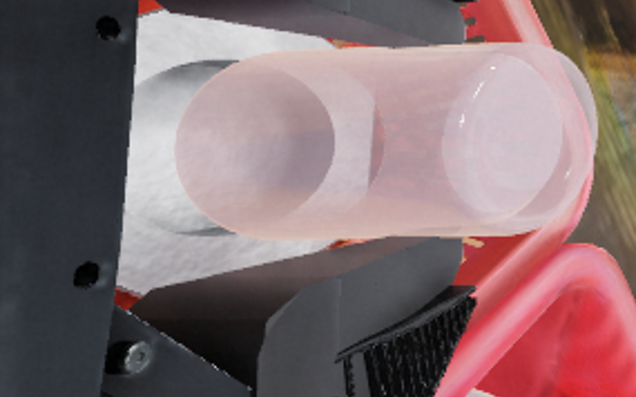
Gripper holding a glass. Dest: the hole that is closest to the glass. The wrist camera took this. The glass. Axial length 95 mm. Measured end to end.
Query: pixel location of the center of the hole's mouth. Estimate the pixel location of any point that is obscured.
(230, 146)
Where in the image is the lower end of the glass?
(295, 143)
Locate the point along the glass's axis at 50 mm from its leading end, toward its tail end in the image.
(412, 142)
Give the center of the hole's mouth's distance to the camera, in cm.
27.8 cm
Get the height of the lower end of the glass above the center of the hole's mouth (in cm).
3.92 cm
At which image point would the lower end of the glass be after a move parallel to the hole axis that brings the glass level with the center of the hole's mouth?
(241, 144)
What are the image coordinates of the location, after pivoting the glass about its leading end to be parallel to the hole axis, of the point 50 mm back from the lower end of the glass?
(383, 140)
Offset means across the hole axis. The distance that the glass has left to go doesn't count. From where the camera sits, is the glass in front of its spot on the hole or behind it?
behind
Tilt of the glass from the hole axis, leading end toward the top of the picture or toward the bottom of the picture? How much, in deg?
up, 1 degree
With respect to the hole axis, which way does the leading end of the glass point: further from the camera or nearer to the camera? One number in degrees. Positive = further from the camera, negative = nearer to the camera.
-10
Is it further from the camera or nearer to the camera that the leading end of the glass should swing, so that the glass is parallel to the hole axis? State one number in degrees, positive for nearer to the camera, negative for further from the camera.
-10
